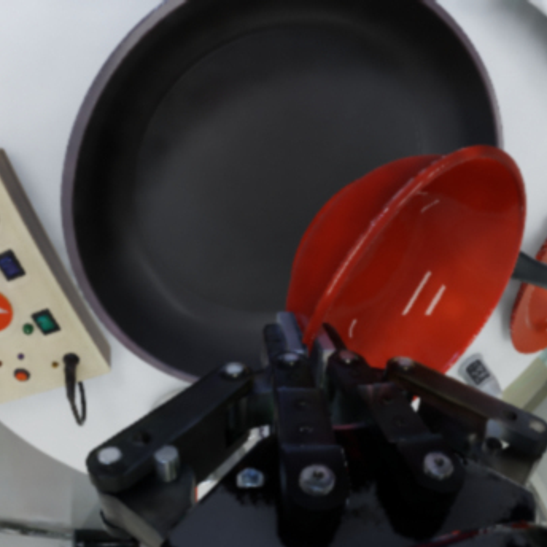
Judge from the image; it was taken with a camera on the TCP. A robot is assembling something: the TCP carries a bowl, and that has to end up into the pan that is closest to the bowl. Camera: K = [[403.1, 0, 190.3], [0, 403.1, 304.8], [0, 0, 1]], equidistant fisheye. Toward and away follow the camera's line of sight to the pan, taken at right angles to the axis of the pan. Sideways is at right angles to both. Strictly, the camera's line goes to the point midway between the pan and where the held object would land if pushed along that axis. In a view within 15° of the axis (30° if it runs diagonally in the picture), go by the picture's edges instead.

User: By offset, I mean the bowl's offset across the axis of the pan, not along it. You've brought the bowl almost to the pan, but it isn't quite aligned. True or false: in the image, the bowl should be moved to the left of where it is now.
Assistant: True
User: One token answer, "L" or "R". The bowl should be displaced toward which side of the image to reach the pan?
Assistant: L
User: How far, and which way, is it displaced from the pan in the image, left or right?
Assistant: 1.7 mm right
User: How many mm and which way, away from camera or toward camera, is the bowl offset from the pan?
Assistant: 3.9 mm away from the camera.
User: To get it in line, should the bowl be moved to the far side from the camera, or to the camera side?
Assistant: To the camera side, 3.9 mm.
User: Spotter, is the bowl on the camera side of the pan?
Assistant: No
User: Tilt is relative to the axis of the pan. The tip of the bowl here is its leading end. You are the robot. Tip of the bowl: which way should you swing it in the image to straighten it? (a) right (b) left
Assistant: a
